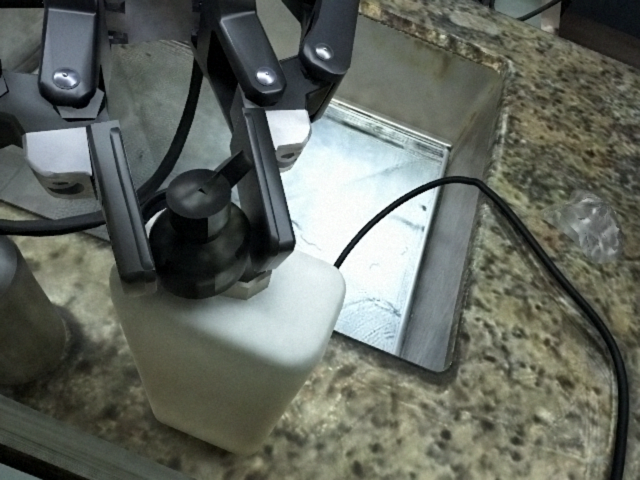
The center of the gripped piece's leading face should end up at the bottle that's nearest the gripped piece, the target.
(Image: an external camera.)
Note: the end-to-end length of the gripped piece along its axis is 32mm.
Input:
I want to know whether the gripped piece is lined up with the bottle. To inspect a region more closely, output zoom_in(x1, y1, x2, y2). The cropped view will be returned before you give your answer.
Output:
zoom_in(70, 110, 340, 380)
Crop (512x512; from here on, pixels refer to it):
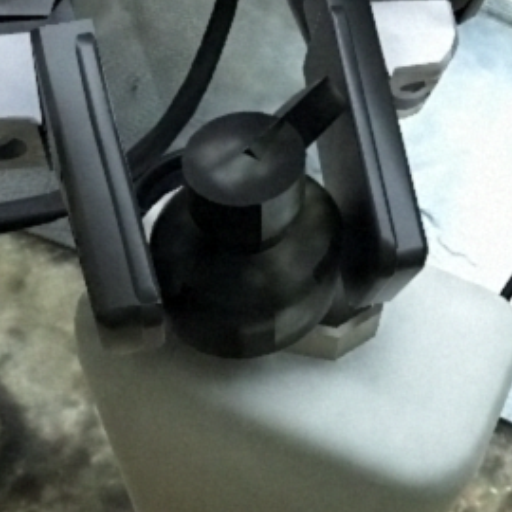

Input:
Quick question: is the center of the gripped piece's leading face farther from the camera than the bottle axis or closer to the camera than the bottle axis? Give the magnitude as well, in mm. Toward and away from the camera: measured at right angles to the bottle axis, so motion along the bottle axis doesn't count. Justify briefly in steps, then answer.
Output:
Bottom at (250, 283), bottle at (324, 276)
Gap along the axis ≈ 1.3 mm
Pushed straight on, it lands at (250, 287)
Its miss has a component of 15.6 px closer to the camera
Scale that way ≈ 6.09 px/mm
Offset = 15.6 / 6.09 = 2.6 mm
Answer: Closer, 2.6 mm

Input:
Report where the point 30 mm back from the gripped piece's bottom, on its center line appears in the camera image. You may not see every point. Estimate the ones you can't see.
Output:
(246, 159)
